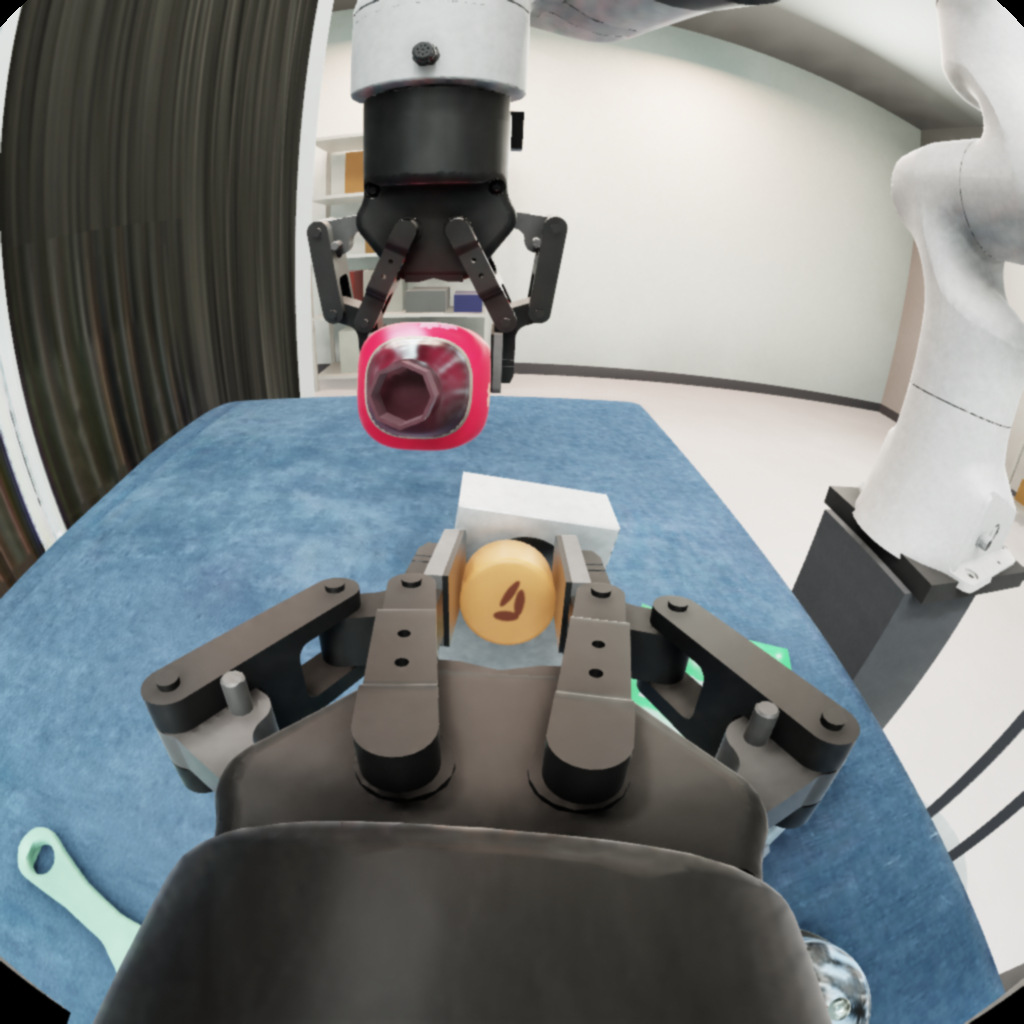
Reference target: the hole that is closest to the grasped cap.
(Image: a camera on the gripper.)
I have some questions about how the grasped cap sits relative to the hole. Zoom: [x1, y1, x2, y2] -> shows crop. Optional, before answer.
[390, 470, 610, 690]
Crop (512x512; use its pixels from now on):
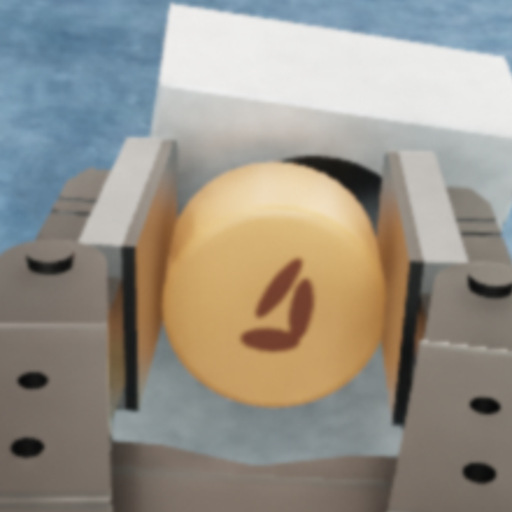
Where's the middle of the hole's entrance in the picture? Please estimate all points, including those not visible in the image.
(309, 243)
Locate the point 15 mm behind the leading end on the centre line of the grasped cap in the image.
(274, 305)
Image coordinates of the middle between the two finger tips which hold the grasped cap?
(277, 227)
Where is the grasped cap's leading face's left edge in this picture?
(169, 265)
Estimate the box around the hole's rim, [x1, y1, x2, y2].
[204, 156, 414, 321]
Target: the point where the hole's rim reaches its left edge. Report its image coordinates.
(204, 248)
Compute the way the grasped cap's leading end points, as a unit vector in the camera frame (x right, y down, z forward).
[-0.02, -0.26, 0.97]
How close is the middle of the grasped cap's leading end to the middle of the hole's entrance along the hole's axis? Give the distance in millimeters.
6.4 mm
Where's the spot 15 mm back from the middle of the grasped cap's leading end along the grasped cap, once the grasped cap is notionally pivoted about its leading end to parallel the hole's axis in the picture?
(275, 330)
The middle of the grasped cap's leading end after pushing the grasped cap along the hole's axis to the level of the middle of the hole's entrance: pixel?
(272, 233)
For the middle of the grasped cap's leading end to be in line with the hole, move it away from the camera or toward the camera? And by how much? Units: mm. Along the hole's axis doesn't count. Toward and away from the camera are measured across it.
Away, 2.2 mm
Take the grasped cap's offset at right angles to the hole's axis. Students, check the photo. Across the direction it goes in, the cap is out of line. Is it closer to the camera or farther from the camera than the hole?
Closer
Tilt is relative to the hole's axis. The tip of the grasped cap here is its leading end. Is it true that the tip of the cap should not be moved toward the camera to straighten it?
No
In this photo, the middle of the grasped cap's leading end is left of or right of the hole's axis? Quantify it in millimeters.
Left, 5.5 mm
